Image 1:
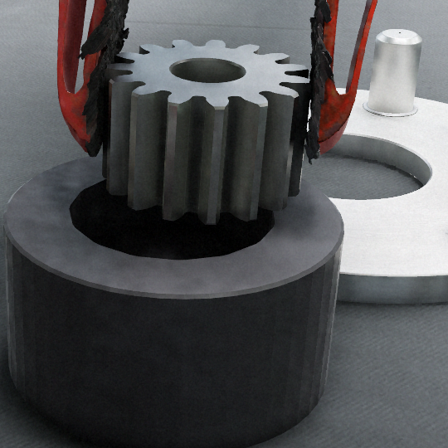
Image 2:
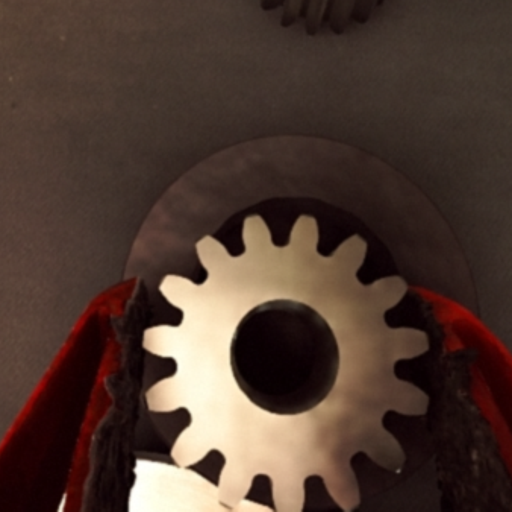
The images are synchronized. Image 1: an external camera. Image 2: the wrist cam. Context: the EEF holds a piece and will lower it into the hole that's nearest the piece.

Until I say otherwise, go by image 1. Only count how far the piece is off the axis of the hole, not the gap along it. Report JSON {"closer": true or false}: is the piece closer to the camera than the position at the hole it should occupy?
{"closer": false}

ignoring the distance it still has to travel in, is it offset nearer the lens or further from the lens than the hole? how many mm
further from the lens, 8.2 mm

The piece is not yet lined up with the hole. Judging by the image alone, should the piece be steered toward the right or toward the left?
Toward the left

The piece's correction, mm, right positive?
-5.8 mm

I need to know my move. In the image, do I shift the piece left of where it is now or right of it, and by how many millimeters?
Left of it, 5.8 mm
